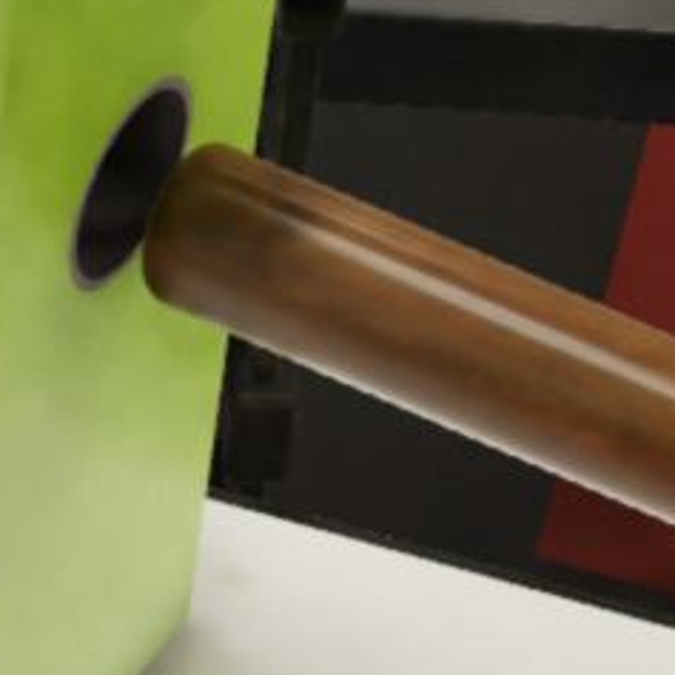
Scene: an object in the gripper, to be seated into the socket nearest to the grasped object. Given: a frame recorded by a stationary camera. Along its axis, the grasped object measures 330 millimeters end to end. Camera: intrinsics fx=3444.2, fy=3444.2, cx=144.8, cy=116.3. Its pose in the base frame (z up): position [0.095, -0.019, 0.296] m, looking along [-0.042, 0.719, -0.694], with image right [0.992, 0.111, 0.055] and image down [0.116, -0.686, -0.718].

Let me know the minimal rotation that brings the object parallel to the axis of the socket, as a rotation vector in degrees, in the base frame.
[2, 3, 0]
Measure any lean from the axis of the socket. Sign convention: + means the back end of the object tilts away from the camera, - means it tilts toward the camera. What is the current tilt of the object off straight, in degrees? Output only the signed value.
-3
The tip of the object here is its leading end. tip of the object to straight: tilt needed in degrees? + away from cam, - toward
-3°
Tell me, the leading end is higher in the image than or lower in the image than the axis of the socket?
Lower
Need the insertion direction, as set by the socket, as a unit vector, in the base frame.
[-0.90, 0.44, 0.00]
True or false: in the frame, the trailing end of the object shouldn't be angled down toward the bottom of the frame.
False
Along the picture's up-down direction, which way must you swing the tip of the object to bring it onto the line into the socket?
Upward
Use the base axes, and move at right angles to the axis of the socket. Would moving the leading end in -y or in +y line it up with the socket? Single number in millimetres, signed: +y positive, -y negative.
1
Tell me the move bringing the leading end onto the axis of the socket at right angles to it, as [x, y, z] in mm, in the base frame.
[0.4, 0.7, 0.3]
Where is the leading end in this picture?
(172, 214)
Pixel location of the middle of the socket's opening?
(132, 184)
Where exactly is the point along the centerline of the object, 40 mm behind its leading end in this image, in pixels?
(544, 377)
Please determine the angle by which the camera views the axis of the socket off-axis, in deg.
70°
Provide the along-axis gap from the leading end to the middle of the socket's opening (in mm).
5 mm
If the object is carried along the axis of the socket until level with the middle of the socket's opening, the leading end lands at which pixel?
(127, 191)
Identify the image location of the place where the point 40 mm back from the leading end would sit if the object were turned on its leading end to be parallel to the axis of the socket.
(542, 395)
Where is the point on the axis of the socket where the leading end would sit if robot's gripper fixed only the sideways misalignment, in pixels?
(177, 206)
